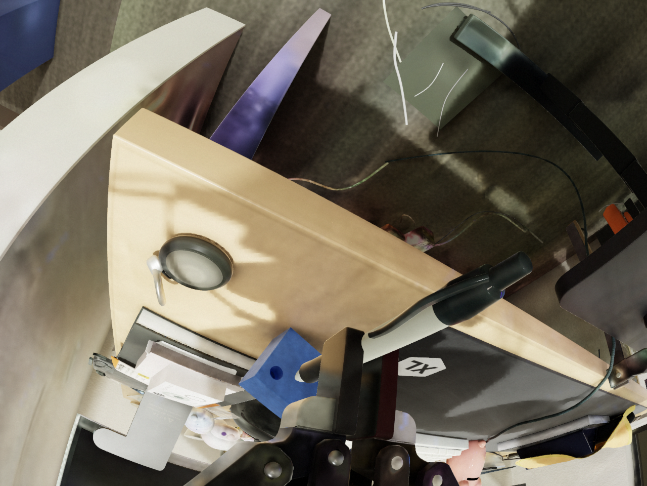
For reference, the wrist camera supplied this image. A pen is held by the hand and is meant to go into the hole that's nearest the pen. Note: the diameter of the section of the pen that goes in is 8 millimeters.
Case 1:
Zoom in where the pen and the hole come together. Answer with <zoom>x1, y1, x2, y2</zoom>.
<zoom>240, 340, 340, 440</zoom>
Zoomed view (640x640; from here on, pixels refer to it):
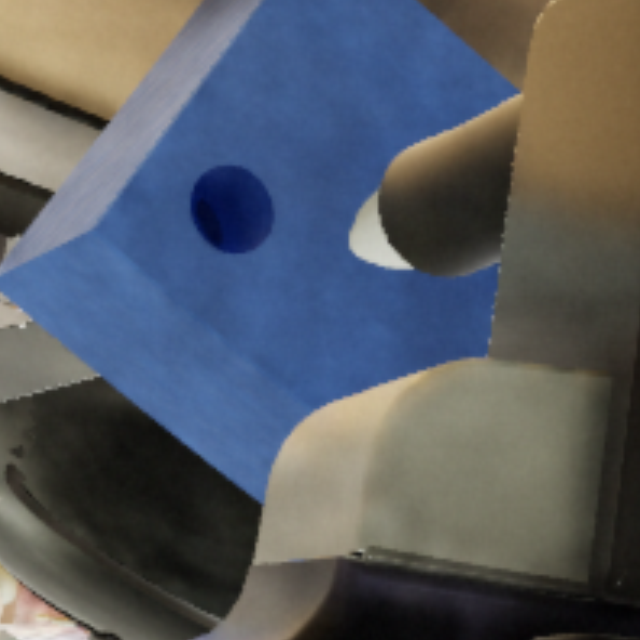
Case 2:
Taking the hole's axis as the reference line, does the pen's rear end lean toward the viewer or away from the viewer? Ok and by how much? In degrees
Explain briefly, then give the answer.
If it were straight, the pen would be seen about 32° from end-on
It's seen about 22° from end-on
Its rear end leans 32 - 22 = 10° toward the viewer, so its leading end points away from the viewer
So: toward, 10°
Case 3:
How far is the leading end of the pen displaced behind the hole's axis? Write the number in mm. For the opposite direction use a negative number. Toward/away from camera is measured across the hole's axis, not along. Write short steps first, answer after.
Leading end at (368, 240), hole at (232, 209)
Gap along the axis ≈ 18.4 mm
Pushed straight in, it lands at (272, 278)
Its miss has a component of 6.9 px away from the viewer
Scale that way ≈ 9.23 px/mm
Offset = 6.9 / 9.23 = 0.7 mm
So: 0.7
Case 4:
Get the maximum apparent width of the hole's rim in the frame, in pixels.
92 px
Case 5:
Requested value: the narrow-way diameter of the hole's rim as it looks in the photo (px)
80 px
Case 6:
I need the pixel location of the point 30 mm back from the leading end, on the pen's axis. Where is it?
(504, 183)
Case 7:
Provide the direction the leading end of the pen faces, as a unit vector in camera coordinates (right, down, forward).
[-0.41, 0.49, 0.77]
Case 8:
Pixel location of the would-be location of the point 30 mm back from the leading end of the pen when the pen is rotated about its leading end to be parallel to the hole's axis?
(561, 158)
